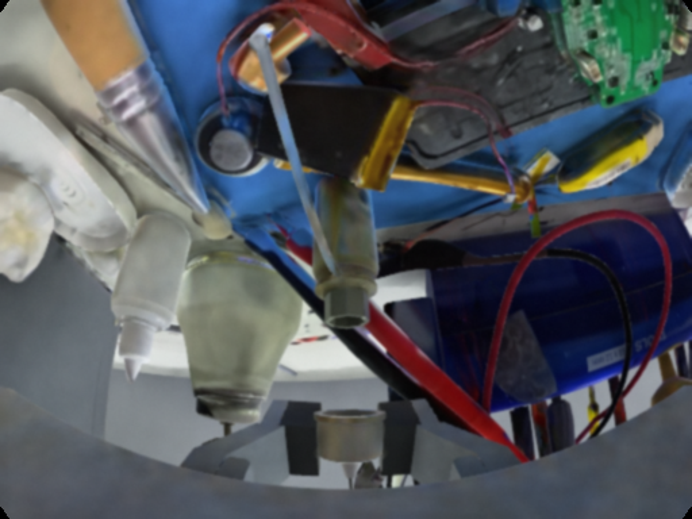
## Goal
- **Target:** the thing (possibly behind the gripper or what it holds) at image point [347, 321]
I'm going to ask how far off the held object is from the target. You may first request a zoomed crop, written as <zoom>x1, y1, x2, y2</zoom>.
<zoom>180, 209, 490, 519</zoom>
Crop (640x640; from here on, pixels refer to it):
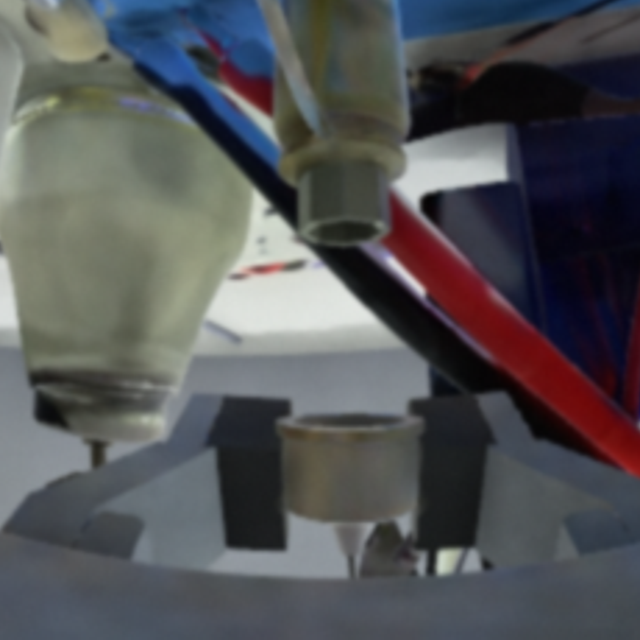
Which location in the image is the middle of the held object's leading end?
(349, 420)
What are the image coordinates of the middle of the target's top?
(345, 232)
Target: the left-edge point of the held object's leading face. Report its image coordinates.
(275, 420)
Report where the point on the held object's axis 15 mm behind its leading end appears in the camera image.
(350, 525)
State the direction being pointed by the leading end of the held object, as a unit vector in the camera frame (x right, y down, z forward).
[-0.01, -0.92, 0.39]
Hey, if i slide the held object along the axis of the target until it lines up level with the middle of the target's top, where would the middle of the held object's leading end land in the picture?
(343, 228)
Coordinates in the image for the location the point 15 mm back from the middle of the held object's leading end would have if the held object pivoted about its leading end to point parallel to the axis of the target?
(353, 528)
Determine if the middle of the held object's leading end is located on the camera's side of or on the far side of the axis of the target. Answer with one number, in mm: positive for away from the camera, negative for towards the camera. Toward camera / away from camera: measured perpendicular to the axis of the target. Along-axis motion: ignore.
-1.9
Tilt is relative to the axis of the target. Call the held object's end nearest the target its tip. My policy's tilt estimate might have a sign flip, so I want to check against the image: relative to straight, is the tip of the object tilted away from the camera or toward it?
The tip is tilted toward the camera.
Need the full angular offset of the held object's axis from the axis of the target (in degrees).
8
